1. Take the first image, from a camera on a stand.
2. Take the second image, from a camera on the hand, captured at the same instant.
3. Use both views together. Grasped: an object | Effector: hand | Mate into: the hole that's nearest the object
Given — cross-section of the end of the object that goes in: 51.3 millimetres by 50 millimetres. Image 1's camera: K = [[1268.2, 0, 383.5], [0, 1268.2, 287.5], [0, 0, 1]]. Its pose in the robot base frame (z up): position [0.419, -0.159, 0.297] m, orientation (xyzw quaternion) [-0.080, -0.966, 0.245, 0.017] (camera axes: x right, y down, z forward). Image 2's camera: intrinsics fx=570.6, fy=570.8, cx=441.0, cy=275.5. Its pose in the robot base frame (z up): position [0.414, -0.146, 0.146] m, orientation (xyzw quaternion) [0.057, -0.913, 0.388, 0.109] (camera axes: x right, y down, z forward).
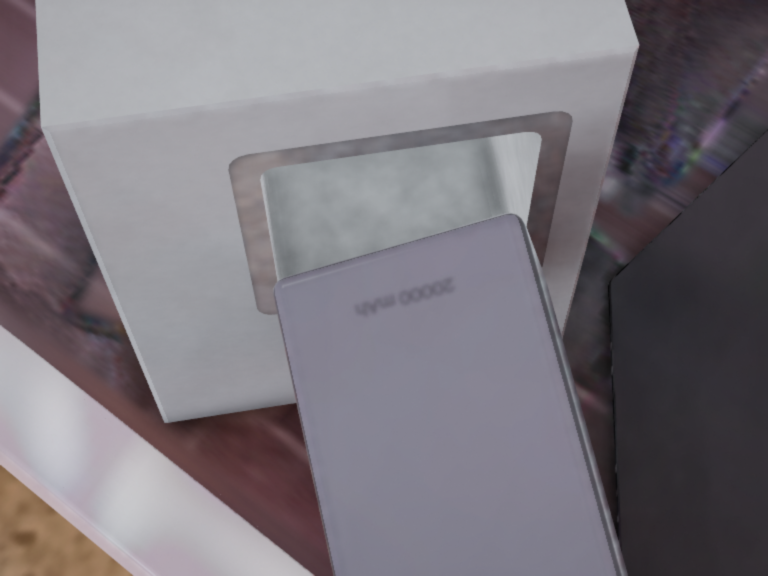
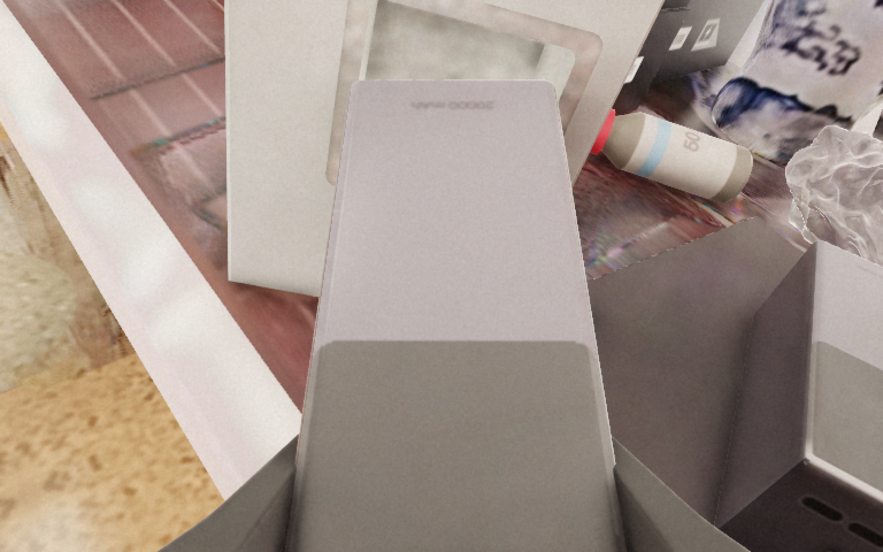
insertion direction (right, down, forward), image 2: [0.02, -0.69, 0.72]
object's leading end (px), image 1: [414, 272]
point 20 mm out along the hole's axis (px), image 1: [418, 305]
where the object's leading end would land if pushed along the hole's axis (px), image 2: [451, 130]
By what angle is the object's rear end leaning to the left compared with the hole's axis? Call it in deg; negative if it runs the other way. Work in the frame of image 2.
-1
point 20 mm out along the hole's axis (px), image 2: [451, 155]
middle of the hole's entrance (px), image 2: [451, 118]
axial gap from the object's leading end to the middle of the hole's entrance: 10.2 mm
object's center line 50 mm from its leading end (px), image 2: [452, 300]
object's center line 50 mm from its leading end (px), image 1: [472, 504]
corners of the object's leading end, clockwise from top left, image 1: [269, 277], [517, 206], [540, 268], [331, 326]
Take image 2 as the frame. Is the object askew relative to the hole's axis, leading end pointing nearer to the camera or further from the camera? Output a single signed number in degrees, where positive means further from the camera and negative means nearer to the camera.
-13
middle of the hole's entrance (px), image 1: [401, 223]
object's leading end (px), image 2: [451, 149]
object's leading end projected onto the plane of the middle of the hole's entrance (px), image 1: [406, 231]
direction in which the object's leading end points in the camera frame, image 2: [0.01, -0.83, 0.55]
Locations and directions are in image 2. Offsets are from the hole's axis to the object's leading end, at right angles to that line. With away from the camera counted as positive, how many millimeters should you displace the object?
-4.1 mm
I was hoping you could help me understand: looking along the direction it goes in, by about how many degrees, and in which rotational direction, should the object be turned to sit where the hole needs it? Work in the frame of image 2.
14° clockwise
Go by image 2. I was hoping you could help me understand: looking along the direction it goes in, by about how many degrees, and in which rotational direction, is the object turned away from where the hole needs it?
14° counterclockwise
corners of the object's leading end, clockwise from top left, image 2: [351, 76], [554, 75], [530, 205], [372, 205]
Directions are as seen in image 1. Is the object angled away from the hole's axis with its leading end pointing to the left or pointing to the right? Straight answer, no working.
left
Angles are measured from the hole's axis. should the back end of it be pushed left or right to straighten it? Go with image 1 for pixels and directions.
left
